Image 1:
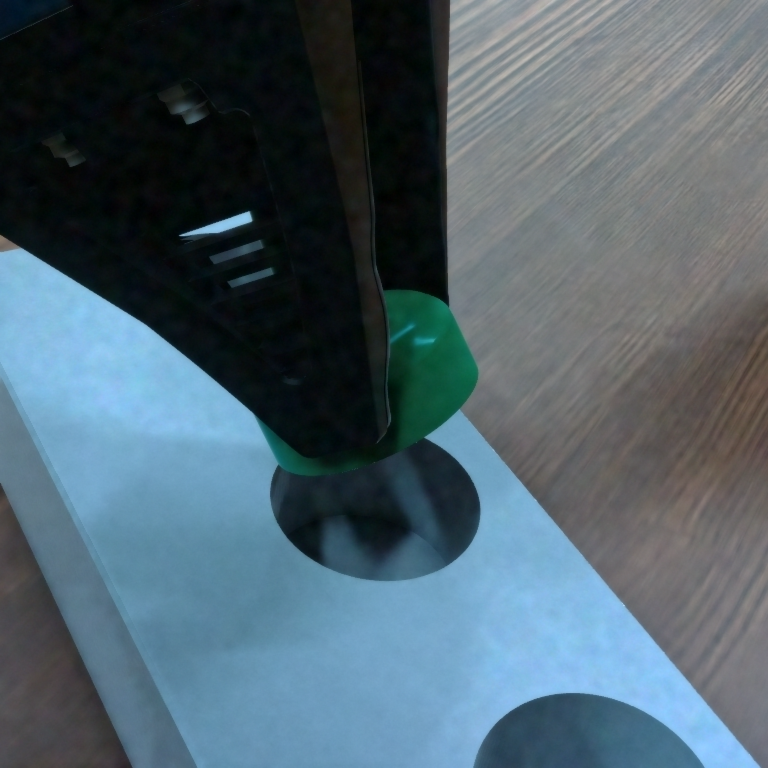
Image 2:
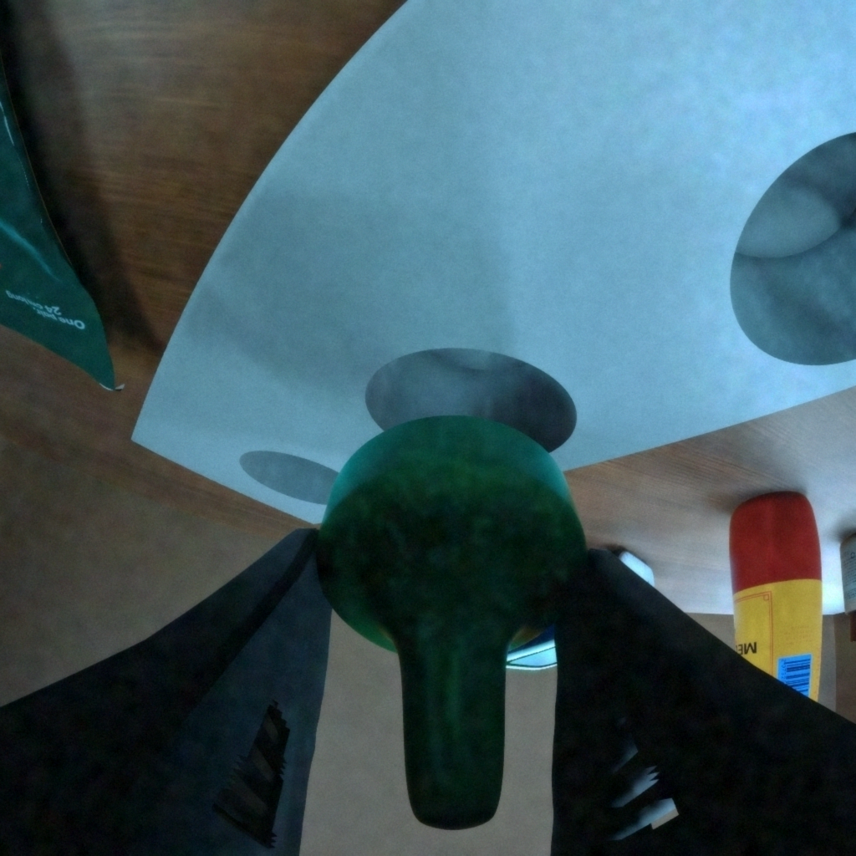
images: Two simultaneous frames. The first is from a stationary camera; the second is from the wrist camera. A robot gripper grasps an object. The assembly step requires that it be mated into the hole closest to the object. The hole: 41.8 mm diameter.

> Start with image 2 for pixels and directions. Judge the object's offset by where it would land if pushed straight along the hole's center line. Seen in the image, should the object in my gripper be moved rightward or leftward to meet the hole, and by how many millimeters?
Rightward, 0.6 mm
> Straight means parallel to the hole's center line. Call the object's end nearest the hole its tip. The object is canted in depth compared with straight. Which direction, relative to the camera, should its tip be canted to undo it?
Toward the camera
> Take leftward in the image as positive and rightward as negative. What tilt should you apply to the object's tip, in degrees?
-6.2°
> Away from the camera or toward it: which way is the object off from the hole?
toward
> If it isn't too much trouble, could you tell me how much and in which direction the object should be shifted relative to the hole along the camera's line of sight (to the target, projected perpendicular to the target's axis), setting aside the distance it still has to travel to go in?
2.8 mm away from the camera
